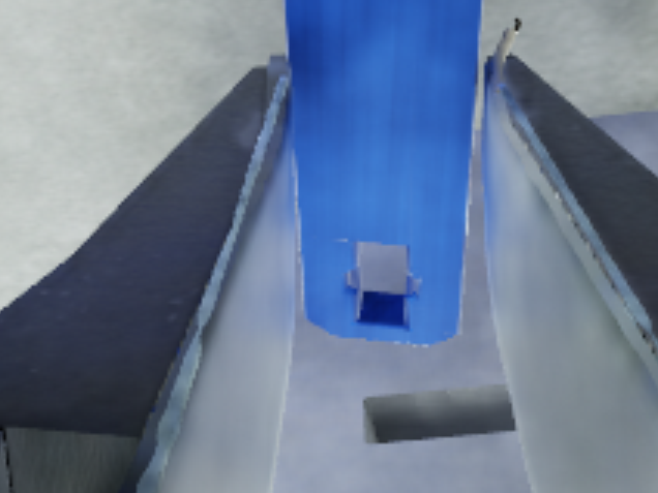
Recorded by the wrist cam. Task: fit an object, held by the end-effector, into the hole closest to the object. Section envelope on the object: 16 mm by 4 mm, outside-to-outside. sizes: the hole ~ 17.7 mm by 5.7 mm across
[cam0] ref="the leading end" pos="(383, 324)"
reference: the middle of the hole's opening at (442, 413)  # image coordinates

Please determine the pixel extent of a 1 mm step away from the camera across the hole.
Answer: 8.4
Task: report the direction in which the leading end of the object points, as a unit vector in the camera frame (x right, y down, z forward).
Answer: [0.02, 0.72, 0.69]
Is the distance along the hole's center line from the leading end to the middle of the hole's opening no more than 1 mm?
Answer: No
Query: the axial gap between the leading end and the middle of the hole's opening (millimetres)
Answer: 19.4 mm
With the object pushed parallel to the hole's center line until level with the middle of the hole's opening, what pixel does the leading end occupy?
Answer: (404, 416)
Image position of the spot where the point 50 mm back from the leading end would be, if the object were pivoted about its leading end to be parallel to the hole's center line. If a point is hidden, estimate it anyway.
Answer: (310, 5)
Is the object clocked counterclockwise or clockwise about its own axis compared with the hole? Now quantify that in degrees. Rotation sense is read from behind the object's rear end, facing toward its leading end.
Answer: Clockwise, 9 degrees
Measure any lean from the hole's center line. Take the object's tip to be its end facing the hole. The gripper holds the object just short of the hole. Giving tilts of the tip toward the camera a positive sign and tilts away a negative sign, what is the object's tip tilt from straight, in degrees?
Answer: -3°
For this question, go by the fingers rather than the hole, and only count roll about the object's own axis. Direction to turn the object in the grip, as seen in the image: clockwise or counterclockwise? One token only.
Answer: counterclockwise
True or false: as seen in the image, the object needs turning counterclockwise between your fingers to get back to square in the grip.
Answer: True
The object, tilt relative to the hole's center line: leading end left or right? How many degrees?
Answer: Left, 7 degrees
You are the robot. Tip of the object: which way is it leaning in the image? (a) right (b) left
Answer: b
